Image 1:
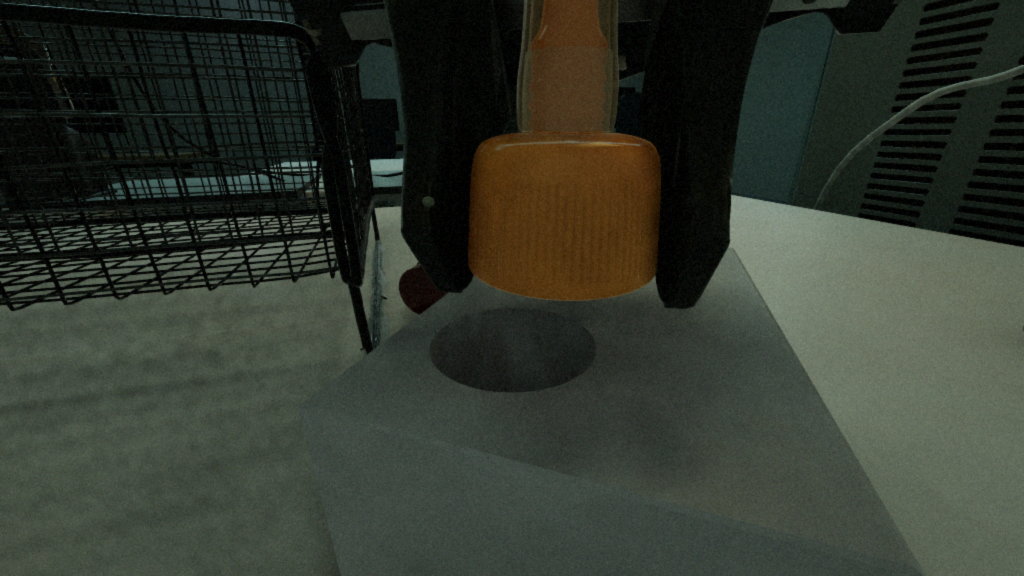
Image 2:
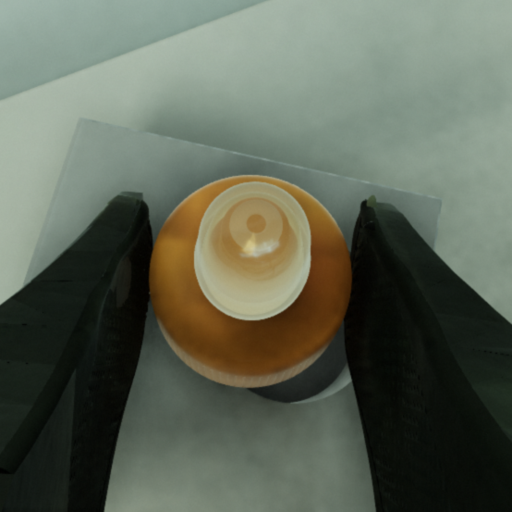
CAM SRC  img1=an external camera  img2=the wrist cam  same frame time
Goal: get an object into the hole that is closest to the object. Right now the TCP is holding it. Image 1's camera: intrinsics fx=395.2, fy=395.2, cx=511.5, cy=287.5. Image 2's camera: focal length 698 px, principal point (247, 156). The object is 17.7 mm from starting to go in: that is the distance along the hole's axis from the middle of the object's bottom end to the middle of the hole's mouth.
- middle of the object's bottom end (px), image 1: (559, 263)
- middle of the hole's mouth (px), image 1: (512, 342)
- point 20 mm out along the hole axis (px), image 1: (511, 246)
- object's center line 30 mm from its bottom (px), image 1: (569, 74)
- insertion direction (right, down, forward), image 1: [0.01, 0.93, 0.37]
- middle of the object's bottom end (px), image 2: (248, 287)
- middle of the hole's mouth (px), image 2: (292, 312)
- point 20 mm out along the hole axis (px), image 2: (302, 297)
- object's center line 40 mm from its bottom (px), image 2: (251, 227)
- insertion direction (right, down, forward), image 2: [-0.02, 0.33, 0.94]
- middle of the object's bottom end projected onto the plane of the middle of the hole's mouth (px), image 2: (247, 301)
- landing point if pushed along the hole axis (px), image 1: (556, 349)

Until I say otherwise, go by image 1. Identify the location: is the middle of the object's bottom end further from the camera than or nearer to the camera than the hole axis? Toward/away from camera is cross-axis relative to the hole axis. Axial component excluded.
nearer

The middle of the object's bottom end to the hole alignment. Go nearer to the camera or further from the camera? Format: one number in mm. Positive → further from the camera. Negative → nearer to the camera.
2.5

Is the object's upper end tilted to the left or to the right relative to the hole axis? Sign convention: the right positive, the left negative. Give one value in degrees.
0.6

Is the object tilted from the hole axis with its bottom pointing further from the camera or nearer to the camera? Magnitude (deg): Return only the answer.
further, 1.4°

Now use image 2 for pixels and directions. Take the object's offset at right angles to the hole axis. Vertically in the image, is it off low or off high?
High

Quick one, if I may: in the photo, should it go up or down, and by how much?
Down, 2.0 mm
